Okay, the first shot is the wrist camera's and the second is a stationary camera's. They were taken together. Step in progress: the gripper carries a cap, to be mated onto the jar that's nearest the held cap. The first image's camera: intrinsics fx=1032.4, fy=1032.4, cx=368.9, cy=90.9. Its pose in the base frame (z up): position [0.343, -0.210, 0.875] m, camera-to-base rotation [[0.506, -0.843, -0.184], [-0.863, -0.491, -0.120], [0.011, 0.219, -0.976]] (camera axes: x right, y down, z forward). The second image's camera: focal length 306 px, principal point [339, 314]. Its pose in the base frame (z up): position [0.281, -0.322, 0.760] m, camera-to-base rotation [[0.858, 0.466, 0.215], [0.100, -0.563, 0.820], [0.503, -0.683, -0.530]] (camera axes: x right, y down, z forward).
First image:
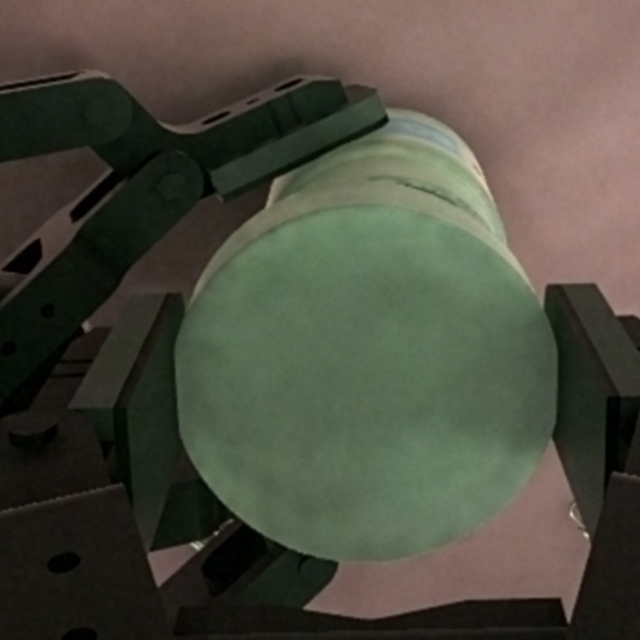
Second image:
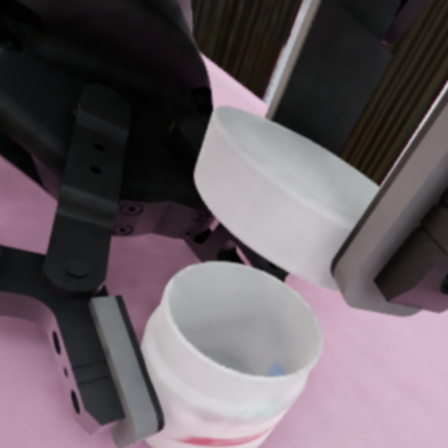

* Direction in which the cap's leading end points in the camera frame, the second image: [-0.51, 0.69, 0.52]
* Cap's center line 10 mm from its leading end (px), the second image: [328, 188]
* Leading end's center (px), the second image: [309, 224]
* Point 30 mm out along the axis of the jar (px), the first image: [385, 377]
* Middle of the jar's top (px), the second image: [254, 312]
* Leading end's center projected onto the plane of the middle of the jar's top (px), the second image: [265, 306]
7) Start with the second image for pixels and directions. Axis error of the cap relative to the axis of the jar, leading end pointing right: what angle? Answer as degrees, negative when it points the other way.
0
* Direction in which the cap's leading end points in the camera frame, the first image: [0.00, -0.21, 0.98]
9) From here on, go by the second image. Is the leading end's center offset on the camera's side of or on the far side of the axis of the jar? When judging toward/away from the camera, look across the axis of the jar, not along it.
Far side
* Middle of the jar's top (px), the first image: [381, 295]
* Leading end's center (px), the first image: [363, 350]
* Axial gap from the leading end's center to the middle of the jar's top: 29.4 mm
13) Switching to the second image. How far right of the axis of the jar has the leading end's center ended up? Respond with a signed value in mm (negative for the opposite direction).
+2.0
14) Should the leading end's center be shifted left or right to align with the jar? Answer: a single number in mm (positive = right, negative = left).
-2.0
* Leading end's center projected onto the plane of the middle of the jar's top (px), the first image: [362, 274]
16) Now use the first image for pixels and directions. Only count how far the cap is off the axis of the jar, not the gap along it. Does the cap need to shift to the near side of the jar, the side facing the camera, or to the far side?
far
